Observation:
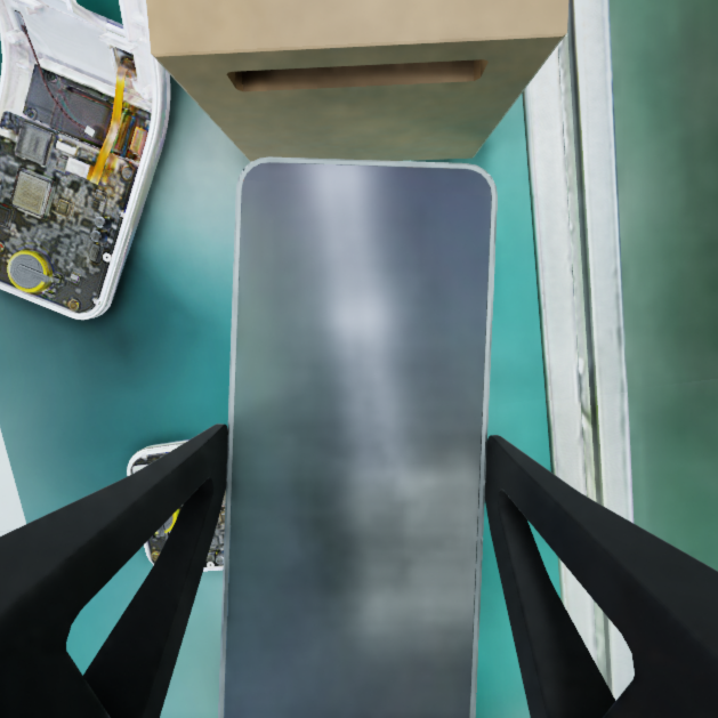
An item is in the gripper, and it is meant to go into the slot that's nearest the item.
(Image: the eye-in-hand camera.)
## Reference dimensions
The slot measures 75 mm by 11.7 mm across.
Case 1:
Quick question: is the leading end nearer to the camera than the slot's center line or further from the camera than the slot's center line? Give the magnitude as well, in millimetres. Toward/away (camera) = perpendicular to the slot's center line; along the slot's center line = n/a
Nearer, 8.3 mm

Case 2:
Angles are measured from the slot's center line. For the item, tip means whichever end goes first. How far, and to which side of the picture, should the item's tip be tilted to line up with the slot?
3° to the left

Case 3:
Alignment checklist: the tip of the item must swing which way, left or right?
left

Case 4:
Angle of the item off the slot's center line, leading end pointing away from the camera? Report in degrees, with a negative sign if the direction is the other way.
8

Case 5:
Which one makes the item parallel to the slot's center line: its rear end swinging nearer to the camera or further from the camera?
Further

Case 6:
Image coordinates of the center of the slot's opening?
(356, 76)

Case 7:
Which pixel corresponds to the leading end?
(367, 166)

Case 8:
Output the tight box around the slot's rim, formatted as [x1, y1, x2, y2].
[224, 59, 489, 92]

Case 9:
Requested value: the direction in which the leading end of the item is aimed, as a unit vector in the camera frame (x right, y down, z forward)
[0.04, -1.00, -0.01]

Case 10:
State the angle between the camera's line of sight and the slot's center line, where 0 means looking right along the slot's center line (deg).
64 degrees

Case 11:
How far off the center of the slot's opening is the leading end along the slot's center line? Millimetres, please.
27.7 mm

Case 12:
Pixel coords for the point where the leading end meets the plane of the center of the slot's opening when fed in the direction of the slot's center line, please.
(365, 60)

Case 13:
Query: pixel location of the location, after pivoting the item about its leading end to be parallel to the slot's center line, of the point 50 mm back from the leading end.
(371, 339)
